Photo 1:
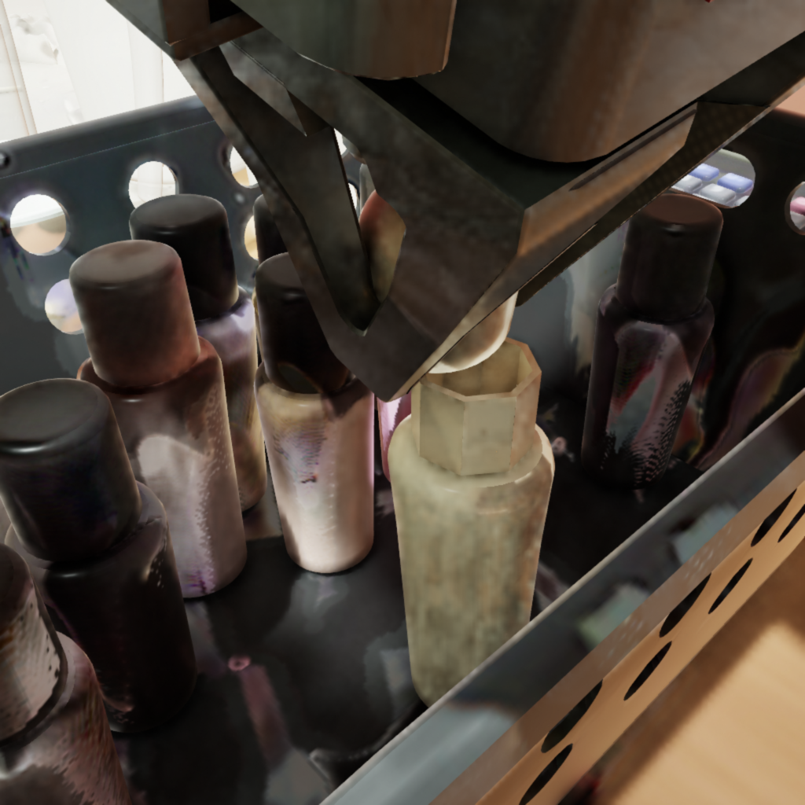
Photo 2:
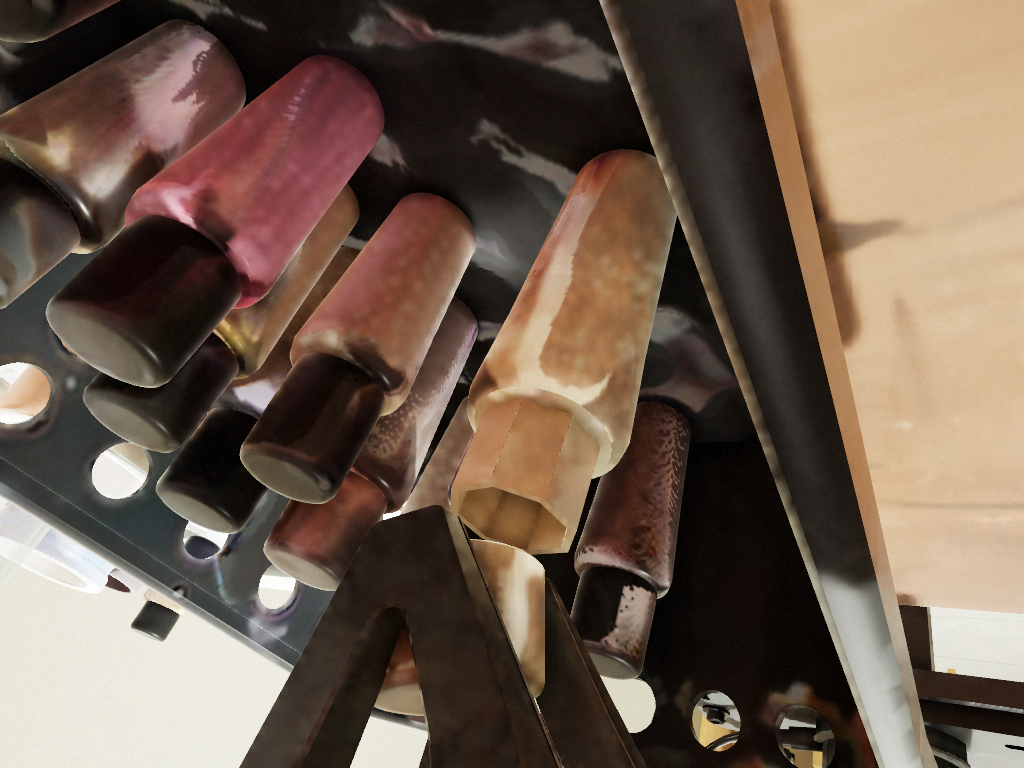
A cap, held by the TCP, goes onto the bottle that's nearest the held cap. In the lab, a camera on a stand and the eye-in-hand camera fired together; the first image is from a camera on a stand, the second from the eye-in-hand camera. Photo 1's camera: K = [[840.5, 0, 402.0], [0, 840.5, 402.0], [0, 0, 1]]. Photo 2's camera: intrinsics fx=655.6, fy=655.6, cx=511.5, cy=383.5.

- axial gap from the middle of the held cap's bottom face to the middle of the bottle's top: 7.9 mm
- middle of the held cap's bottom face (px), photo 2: (461, 569)
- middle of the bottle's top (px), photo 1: (475, 363)
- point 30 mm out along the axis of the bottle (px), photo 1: (485, 199)
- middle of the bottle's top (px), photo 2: (510, 520)

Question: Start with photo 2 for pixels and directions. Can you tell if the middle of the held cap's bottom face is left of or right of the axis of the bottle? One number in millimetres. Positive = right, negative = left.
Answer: -4.7

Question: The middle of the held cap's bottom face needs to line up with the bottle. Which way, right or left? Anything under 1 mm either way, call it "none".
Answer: right
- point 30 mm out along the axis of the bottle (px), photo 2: (442, 711)
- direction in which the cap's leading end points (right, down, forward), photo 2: [-0.01, -0.79, 0.62]
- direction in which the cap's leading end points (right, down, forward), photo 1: [-0.06, 0.57, 0.82]
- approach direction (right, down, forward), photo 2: [0.31, -0.74, 0.60]
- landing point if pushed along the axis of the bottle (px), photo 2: (478, 527)
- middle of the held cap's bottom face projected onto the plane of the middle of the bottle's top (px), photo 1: (431, 350)
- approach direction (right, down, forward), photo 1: [0.00, 0.80, 0.60]
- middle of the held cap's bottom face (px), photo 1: (432, 311)

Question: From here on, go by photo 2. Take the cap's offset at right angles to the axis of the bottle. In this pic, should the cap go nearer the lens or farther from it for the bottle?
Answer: Nearer

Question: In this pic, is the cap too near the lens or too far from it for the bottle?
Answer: Too far

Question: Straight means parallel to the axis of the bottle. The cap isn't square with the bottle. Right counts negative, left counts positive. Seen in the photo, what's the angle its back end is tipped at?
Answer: -18°

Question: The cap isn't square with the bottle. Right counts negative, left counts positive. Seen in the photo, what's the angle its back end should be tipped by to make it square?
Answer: 18°
